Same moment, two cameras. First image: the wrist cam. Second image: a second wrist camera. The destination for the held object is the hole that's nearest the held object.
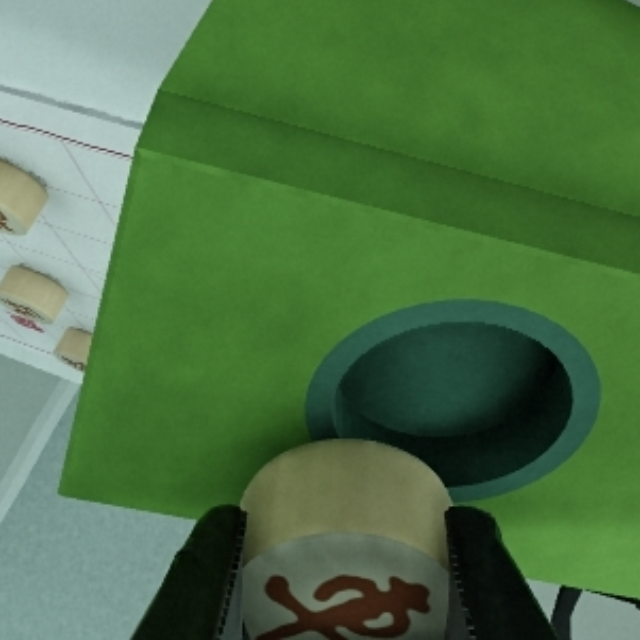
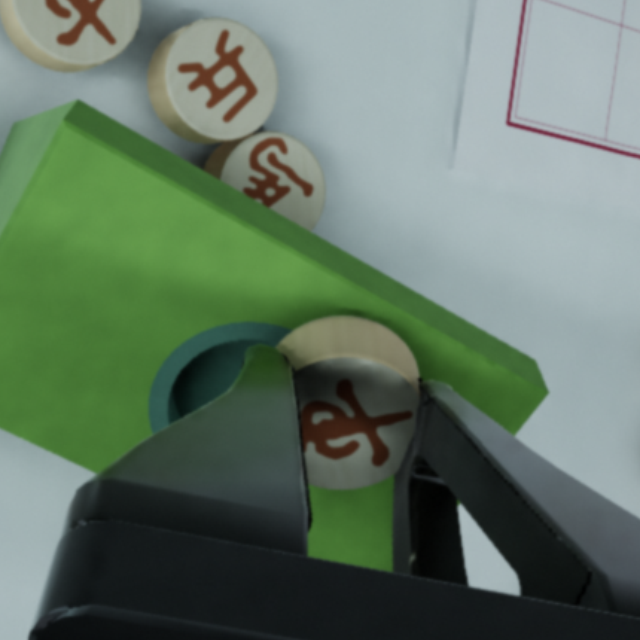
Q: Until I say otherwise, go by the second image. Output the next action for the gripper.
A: Swing the held object's back end 5° to the near side, pivoting on its leading end. Move the held object 0.0144 m left and 0.0089 m to the far side. Then slide it straight in.
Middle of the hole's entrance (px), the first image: (452, 410)
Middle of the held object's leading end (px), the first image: (346, 511)
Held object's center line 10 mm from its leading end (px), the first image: (345, 591)
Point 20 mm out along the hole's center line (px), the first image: (477, 580)
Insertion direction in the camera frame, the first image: [-0.02, -0.51, 0.86]
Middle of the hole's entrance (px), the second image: (251, 412)
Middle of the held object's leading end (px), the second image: (340, 379)
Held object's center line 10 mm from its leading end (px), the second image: (343, 417)
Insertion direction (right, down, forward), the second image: [-0.05, -0.42, 0.91]
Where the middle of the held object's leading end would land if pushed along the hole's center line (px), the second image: (339, 366)
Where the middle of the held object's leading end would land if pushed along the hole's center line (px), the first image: (346, 479)

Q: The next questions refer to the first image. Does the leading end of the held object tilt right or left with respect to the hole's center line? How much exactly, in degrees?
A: 1° right
